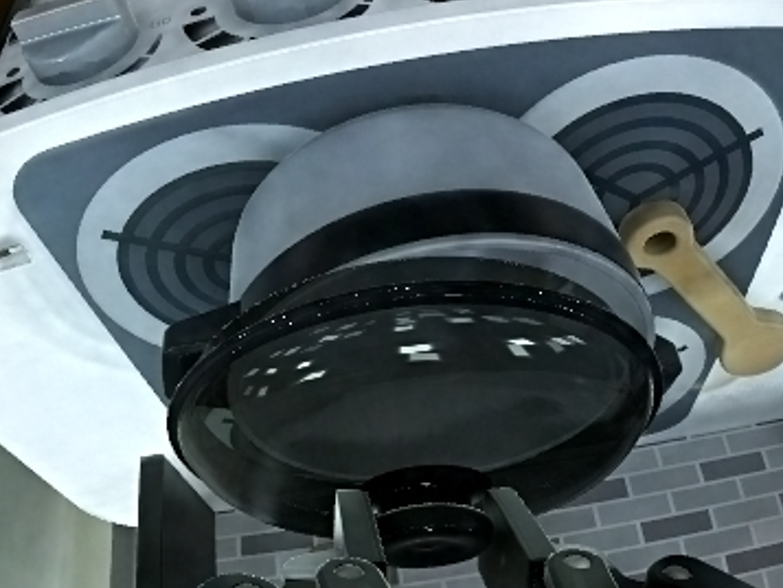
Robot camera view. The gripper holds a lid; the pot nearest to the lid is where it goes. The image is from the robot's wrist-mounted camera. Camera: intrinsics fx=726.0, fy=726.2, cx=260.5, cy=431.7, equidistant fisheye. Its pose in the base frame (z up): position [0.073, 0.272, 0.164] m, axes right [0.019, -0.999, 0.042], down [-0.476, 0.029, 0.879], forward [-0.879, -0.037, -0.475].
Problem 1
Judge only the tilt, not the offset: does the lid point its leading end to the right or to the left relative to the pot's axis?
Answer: Right
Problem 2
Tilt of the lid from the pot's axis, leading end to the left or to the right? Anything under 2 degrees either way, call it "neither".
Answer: Right
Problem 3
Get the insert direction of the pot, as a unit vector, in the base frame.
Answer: [0.00, 0.00, -1.00]
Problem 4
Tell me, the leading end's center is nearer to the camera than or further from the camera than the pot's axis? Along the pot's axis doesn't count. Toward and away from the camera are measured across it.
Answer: Nearer
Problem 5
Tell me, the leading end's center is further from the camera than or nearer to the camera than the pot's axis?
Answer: Nearer
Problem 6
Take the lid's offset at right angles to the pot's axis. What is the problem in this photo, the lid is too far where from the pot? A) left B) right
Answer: A
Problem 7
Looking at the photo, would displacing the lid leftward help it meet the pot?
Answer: No
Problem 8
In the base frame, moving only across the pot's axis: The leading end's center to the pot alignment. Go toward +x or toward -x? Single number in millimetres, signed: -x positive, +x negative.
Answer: +20
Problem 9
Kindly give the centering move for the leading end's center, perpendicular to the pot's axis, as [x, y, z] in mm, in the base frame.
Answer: [-19.5, -16.0, 0.0]
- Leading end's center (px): [414, 399]
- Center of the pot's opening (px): [447, 391]
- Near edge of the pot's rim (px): [425, 256]
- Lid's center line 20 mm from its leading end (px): [421, 474]
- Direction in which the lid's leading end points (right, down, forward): [0.01, -0.89, 0.45]
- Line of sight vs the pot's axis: 60 degrees
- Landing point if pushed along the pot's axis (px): [406, 352]
